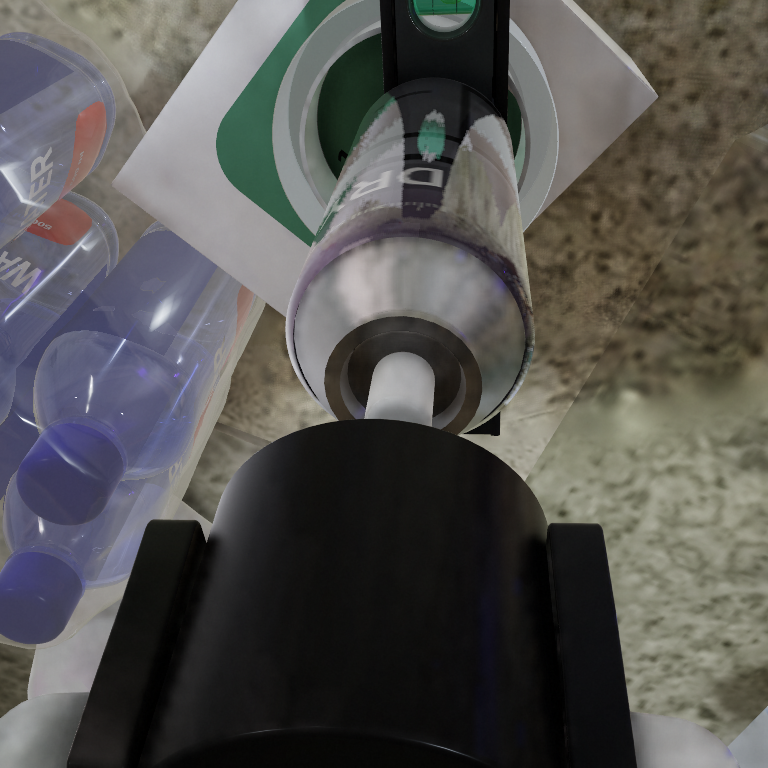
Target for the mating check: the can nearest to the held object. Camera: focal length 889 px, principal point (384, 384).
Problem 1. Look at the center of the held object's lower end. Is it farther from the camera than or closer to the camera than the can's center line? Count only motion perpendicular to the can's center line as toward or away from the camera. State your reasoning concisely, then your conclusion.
Leading end at (381, 546), can at (396, 428)
Gap along the axis ≈ 25.3 mm
Pushed straight on, it lands at (394, 451)
Its miss has a component of 23.1 px farther from the camera
Scale that way ≈ 4.61 px/mm
Offset = 23.1 / 4.61 = 5.0 mm
So: Farther
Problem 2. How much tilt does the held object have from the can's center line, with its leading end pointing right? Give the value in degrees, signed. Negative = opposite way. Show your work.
Leading end at (381, 546)
30 mm back along its center line: (363, 722)
If it were straight, that would be at (359, 708)
The difference has a component of 5.9 px right
At about 7.89 px/mm, that's 5.9 / 7.89 = 0.7 mm
Its tail end leans asin(0.7 / 30) = 1° that way, so its leading end points left
So: -1
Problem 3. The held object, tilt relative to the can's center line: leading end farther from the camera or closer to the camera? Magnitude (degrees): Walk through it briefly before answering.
If it were straight, the held object would be seen about 42° from end-on
It's seen about 48° from end-on
Its tail end leans 48 - 42 = 6° farther from the camera, so its leading end points closer to the camera
So: 6 degrees closer
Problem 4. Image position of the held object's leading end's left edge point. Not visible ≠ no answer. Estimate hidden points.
(215, 527)
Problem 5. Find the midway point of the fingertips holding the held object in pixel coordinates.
(378, 549)
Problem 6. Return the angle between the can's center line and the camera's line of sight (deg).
35
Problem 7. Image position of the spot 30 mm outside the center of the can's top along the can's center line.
(381, 543)
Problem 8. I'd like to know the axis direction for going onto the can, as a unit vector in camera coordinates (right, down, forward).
[0.09, -0.52, 0.85]
